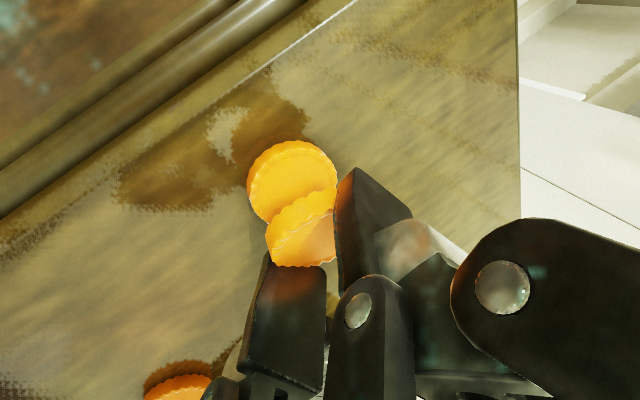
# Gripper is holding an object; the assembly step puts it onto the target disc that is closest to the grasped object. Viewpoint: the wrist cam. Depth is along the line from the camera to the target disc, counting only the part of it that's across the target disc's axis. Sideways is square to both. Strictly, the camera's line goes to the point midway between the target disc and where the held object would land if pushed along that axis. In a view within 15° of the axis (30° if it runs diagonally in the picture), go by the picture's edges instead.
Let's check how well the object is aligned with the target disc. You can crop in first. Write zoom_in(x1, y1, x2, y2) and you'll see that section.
zoom_in(170, 100, 370, 300)
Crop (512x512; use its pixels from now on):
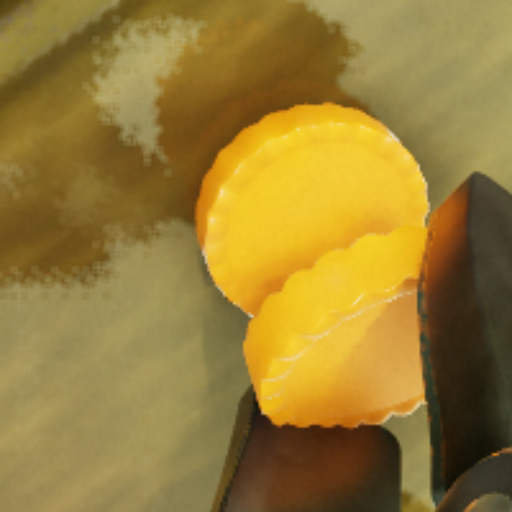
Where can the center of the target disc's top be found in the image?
(322, 232)
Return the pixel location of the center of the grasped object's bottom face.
(378, 311)
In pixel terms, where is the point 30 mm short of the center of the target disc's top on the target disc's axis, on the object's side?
(411, 373)
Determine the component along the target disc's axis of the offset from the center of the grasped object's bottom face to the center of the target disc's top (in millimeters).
20.6 mm
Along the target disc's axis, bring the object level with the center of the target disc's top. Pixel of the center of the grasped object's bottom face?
(322, 222)
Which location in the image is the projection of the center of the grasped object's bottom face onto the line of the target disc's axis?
(378, 321)
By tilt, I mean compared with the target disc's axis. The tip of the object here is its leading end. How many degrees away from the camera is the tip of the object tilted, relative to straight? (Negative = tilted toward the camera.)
-18°
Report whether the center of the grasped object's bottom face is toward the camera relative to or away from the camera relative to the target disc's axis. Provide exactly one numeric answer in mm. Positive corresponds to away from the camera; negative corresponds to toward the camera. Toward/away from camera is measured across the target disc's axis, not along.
-1.4
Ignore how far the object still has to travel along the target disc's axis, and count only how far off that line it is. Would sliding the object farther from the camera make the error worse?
No
